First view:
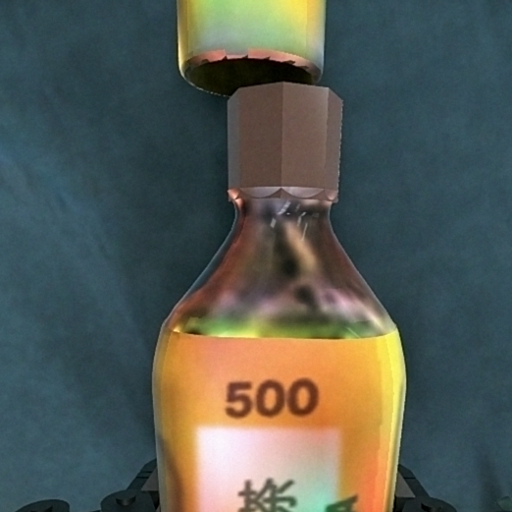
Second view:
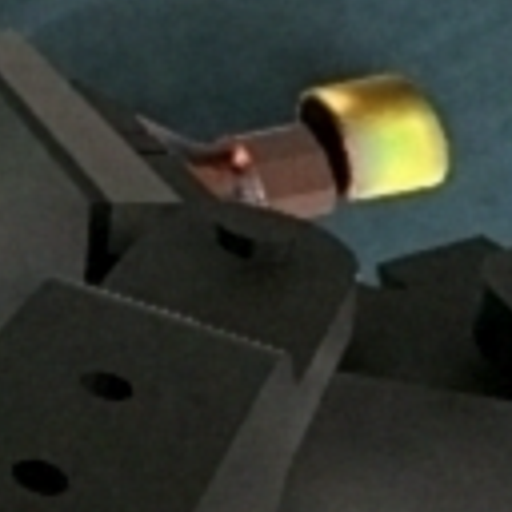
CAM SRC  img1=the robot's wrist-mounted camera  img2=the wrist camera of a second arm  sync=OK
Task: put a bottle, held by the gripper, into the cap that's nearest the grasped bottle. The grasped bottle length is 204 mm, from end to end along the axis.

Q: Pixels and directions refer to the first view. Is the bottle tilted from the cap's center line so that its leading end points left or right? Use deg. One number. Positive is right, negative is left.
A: 0
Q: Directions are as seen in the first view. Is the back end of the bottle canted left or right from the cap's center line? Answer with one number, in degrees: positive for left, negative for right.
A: 0
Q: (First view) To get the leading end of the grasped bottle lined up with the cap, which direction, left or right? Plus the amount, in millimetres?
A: Left, 8 mm
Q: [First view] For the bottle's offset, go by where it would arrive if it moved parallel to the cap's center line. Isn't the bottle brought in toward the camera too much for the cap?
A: No
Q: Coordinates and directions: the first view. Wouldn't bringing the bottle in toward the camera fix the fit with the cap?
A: Yes
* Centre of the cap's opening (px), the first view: (251, 80)
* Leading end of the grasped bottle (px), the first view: (284, 100)
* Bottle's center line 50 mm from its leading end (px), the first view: (280, 307)
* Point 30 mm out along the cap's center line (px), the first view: (250, 215)
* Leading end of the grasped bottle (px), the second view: (311, 167)
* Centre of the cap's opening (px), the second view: (324, 145)
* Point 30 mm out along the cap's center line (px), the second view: (222, 164)
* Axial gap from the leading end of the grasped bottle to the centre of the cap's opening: 4 mm
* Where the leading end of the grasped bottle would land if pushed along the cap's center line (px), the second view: (323, 165)
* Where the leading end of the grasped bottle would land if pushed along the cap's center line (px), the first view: (285, 84)
